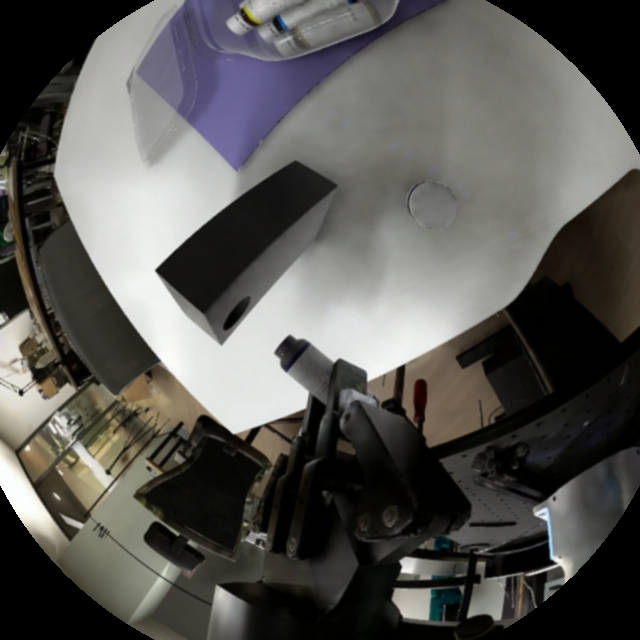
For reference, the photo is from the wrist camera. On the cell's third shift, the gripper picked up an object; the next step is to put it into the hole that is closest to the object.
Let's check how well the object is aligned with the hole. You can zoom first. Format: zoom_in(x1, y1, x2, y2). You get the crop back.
zoom_in(210, 240, 390, 420)
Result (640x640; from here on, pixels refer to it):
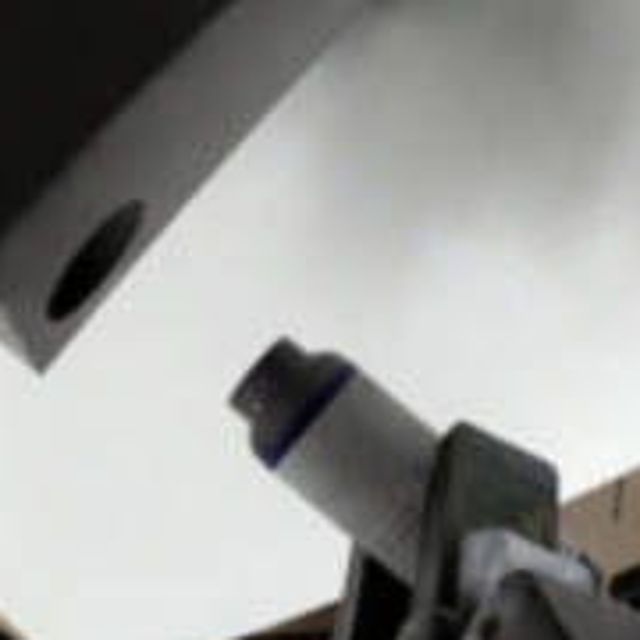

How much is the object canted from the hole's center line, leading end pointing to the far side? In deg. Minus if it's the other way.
5

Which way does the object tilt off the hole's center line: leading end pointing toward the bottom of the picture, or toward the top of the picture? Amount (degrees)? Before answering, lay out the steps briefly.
Leading end at (256, 370)
30 mm back along its center line: (389, 481)
If it were straight, that would be at (395, 471)
The difference has a component of 11.3 px toward the bottom of the picture
At about 5.73 px/mm, that's 11.3 / 5.73 = 2.0 mm
Its tail end leans asin(2.0 / 30) = 4° that way, so its leading end points toward the top of the picture
=> Up, 4°
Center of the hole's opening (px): (96, 261)
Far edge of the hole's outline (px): (110, 272)
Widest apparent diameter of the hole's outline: 152 px
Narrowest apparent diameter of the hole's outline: 39 px
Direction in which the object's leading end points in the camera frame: [-0.77, -0.64, 0.07]
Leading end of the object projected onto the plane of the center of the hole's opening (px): (119, 264)
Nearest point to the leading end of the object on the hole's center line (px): (246, 377)
